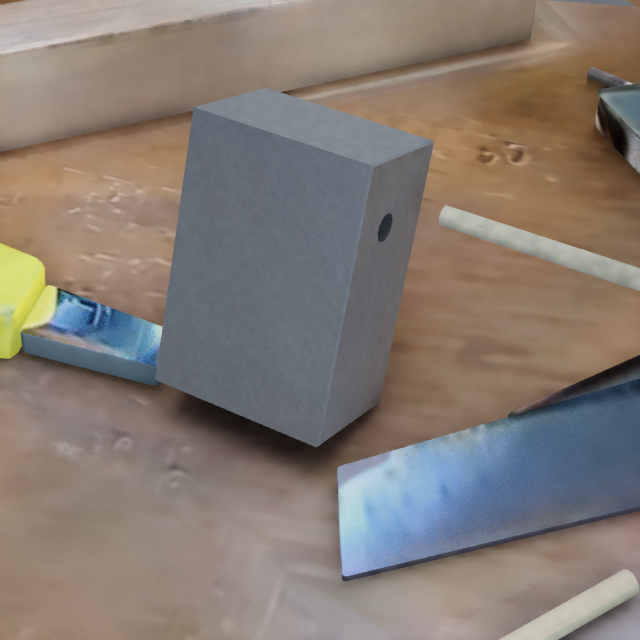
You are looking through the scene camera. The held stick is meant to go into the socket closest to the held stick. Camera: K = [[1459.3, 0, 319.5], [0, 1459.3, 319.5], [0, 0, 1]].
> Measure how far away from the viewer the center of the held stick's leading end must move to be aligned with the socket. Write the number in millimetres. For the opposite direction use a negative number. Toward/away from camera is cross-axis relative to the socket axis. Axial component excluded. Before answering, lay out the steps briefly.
Leading end at (443, 215), socket at (385, 227)
Gap along the axis ≈ 12.8 mm
Pushed straight in, it lands at (394, 198)
Its miss has a component of 0.8 px toward the viewer
Scale that way ≈ 1.57 px/mm
Offset = 0.8 / 1.57 = 0.5 mm
So: 0.5
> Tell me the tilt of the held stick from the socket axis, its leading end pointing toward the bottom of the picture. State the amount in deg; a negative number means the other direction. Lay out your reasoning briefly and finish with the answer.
Leading end at (443, 215)
30 mm back along its center line: (564, 254)
If it were straight, that would be at (563, 255)
The difference has a component of 0.8 px toward the top of the picture
At about 4.51 px/mm, that's 0.8 / 4.51 = 0.2 mm
Its back end leans asin(0.2 / 30) = 0° that way
So: 0
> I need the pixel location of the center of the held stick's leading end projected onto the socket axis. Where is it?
(433, 244)
